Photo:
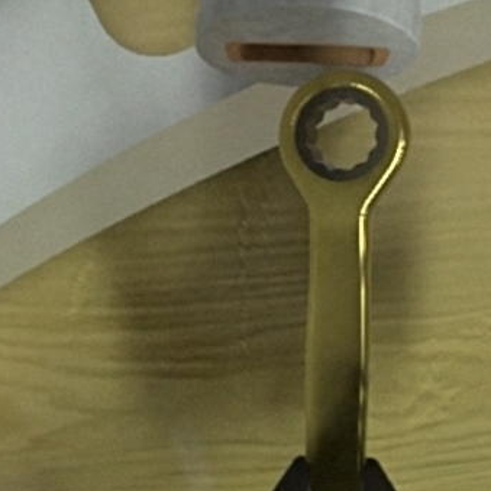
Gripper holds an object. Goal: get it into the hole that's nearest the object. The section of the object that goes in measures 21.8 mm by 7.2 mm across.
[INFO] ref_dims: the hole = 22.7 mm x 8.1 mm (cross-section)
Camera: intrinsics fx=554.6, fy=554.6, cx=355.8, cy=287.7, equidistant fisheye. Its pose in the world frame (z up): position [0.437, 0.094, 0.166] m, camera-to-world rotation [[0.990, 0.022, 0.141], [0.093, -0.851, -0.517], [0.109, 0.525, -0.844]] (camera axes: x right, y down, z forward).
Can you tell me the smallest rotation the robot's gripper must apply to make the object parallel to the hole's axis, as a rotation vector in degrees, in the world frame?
[-9, 0, -1]
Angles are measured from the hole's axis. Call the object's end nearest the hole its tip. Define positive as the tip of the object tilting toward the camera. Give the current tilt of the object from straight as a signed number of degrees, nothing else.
9
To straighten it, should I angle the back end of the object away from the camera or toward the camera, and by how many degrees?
Toward the camera, 9 degrees
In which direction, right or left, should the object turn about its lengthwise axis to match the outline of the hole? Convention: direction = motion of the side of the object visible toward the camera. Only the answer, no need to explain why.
right
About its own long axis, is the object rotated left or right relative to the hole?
left
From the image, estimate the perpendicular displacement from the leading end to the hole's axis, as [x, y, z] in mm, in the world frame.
[-6.8, -0.4, -0.8]
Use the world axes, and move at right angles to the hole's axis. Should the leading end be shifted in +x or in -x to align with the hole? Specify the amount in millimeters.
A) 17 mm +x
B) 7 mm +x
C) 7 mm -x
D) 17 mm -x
C
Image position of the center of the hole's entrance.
(306, 54)
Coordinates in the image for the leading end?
(347, 71)
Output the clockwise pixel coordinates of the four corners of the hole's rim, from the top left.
(236, 43), (377, 48), (371, 65), (241, 61)
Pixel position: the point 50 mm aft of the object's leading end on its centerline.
(337, 362)
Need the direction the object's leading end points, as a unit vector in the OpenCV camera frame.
[0.04, -0.98, -0.20]
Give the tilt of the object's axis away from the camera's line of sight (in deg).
79°
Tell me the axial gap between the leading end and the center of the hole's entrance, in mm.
3 mm
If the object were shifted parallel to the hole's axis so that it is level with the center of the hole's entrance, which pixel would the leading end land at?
(348, 54)
